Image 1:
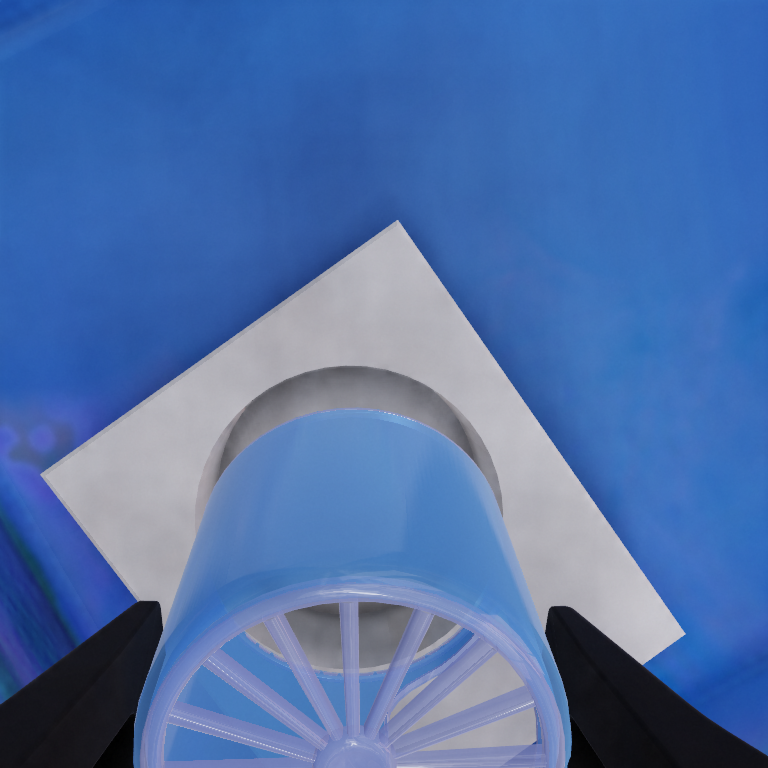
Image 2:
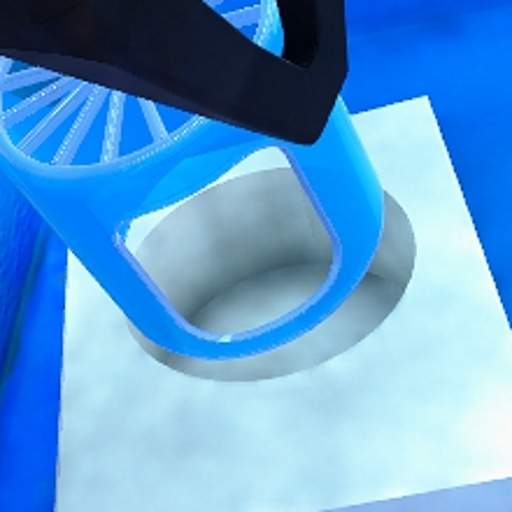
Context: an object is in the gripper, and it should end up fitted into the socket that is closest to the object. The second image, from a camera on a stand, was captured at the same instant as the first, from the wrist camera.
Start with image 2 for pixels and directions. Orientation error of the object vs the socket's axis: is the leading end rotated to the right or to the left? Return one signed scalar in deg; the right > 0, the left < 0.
9

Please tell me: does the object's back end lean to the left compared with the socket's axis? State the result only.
Yes

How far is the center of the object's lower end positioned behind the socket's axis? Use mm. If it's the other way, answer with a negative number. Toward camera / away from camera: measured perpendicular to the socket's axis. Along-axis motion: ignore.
-2.4

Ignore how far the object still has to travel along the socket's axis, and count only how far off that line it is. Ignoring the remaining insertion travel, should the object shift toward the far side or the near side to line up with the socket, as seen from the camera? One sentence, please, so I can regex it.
It should shift toward the far side.

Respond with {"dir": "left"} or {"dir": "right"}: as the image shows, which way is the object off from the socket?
{"dir": "left"}

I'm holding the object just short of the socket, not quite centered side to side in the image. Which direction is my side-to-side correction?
Rightward.

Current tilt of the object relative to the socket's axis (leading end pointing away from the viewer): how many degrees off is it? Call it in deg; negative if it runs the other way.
9
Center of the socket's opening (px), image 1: (350, 519)
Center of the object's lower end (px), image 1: (352, 550)
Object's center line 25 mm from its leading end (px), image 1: (353, 629)
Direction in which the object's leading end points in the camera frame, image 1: [-0.04, -0.30, 0.95]
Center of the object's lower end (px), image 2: (242, 233)
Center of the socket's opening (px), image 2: (262, 265)
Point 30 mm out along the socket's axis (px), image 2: (226, 153)
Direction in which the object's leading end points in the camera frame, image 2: [0.44, 0.50, 0.74]
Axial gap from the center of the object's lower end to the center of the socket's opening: 11.9 mm
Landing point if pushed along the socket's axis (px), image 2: (256, 275)
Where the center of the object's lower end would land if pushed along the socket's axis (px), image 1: (351, 534)

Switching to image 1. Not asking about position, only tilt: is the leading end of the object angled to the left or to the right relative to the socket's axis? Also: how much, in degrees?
1° right
